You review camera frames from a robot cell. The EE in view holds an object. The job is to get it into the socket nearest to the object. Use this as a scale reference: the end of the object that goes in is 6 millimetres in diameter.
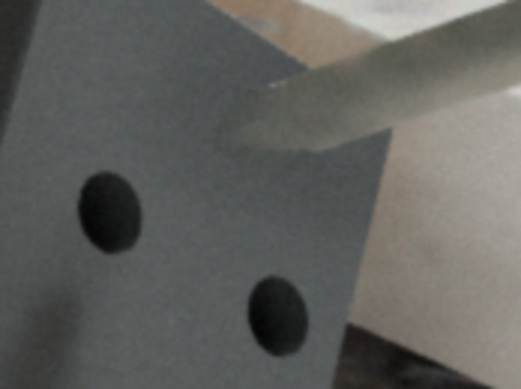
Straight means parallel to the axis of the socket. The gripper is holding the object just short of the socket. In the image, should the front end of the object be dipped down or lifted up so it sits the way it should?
up
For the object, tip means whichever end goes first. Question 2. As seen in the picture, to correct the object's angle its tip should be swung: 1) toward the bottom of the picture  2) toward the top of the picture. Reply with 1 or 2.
2
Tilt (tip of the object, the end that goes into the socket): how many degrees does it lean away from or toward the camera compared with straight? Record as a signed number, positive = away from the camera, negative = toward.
4°
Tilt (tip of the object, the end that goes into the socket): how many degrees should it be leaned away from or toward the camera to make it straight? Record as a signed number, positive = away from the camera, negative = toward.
-4°
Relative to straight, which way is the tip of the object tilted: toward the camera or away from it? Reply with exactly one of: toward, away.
away
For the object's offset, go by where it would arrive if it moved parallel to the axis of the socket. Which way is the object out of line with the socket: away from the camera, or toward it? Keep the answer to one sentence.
It is out of line away from the camera.
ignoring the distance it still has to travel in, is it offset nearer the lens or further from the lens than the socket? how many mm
further from the lens, 2.3 mm
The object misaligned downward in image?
No
